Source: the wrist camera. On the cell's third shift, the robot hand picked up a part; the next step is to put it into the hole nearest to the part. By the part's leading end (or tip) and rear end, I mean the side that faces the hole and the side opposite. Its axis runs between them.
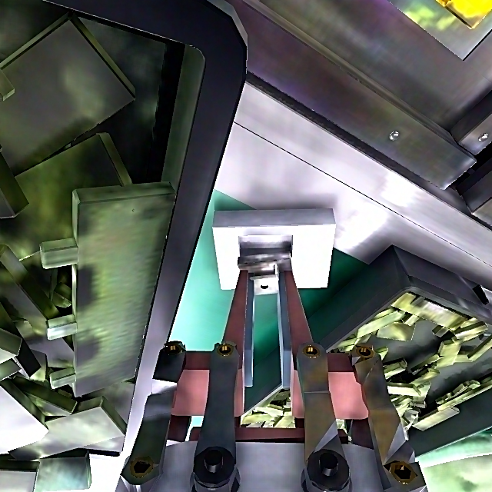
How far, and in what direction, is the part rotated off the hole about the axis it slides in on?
7.8 degrees counterclockwise

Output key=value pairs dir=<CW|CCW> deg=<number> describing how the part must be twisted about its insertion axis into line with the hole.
dir=CW deg=7.8

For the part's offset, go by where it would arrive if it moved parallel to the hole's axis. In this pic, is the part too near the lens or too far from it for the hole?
Too far

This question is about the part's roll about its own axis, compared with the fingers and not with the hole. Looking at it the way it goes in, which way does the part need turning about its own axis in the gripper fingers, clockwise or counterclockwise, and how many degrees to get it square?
9.0° clockwise

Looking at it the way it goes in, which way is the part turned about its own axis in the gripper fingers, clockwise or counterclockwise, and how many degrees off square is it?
9.0° counterclockwise
